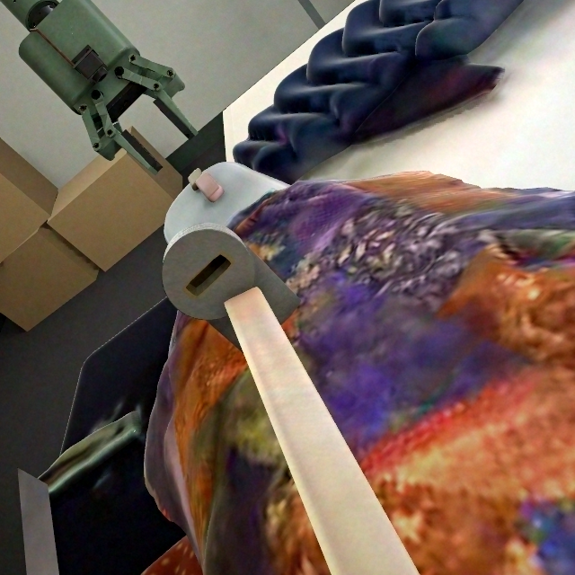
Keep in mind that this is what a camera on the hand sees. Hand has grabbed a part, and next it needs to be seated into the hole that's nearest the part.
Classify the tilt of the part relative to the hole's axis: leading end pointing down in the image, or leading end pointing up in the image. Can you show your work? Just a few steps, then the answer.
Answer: Leading end at (241, 295)
50 mm back along its center line: (259, 333)
If it were straight, that would be at (250, 318)
The difference has a component of 16.3 px down in the image
At about 2.04 px/mm, that's 16.3 / 2.04 = 8.0 mm
Its tail end leans asin(8.0 / 50) = 9° that way, so its leading end points up in the image
=> up
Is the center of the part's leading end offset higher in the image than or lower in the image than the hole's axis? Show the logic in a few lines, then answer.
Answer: Leading end at (241, 295), hole at (208, 275)
Gap along the axis ≈ 1.0 mm
Pushed straight in, it lands at (241, 294)
Its miss has a component of 20.4 px down in the image
Scale that way ≈ 1.8 px/mm
Offset = 20.4 / 1.8 = 11.3 mm
=> lower
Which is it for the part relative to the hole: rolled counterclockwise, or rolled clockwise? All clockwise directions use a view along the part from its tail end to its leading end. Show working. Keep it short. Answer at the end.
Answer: Across its leading end, its midline runs from (224, 303) to (258, 287)
Matched to the hole, that would run from (228, 307) to (255, 282)
So it's rolled about 20° clockwise
=> clockwise
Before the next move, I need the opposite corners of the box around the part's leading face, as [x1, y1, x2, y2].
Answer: [223, 286, 259, 303]
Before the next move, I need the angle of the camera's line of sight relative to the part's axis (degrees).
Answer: 24 deg
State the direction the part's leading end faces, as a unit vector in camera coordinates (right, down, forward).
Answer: [-0.24, -0.36, 0.90]
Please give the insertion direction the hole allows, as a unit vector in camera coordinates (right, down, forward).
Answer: [-0.16, -0.21, 0.97]
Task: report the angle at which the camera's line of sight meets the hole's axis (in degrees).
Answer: 11 deg
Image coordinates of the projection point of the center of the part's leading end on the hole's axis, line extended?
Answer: (208, 275)
